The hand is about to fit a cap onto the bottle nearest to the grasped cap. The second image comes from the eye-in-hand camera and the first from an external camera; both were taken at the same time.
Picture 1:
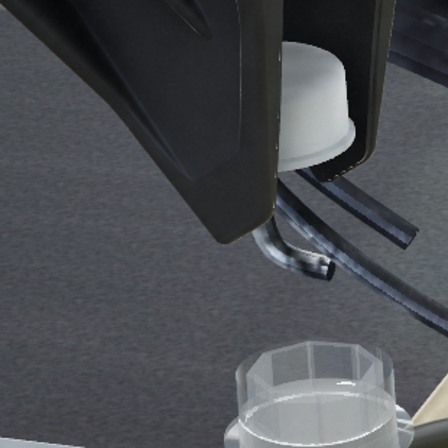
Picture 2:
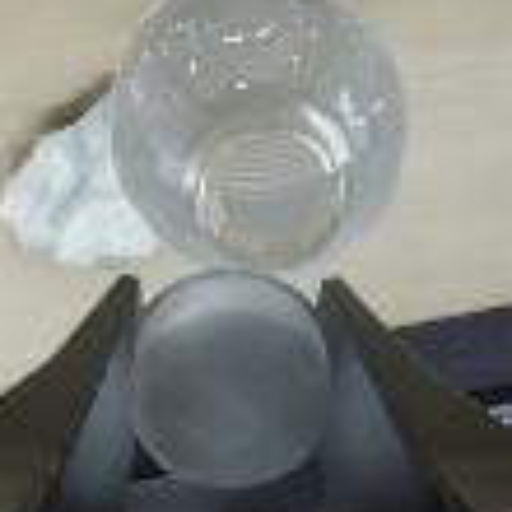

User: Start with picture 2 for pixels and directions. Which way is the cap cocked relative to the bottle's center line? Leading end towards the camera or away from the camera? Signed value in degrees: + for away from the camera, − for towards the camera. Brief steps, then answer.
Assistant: If it were straight, the cap would be seen about 28° from end-on
It's seen about 26° from end-on
Its tail end leans 28 - 26 = 2° towards the camera, so its leading end points away from the camera
Answer: 2
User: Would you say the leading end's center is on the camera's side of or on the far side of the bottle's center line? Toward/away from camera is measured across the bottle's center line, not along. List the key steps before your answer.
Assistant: Picture 2: leading end at [229, 362], bottle at [270, 202]
Picture 1: leading end at [265, 139], bottle at [314, 368]
Let g be the gap along the axis, d the offset away from picture 2's camera, and s the offset to the right in picture 2
s ≈ -7.7 mm
In picture 2 it looks 21.1 mm out along the axis: 0.33 g + 0.94 d + 0.06 s = 21.1
In picture 1 it looks 36.8 mm out along the axis: 0.91 g + 0.21 d - 0.36 s = 36.8
Solving: g = 34.9 mm, d = 10.7 mm
Answer: Far side
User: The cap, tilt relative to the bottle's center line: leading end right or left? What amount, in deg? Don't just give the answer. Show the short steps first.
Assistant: Leading end at [229, 362]
10 mm back along its center line: [230, 397]
If it were straight, that would be at [229, 398]
The difference has a component of 0.4 px right
At about 7.73 px/mm, that's 0.4 / 7.73 = 0.1 mm
Its tail end leans asin(0.1 / 10) = 1° that way, so its leading end points left
Answer: 1° left
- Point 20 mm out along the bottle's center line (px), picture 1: [306, 252]
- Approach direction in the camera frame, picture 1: [0.05, 0.94, 0.35]
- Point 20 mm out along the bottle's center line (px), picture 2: [276, 246]
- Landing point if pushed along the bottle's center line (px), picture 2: [228, 266]
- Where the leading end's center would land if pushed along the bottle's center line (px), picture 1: [279, 339]
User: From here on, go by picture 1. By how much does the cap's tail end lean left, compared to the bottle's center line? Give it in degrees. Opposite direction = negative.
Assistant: -1
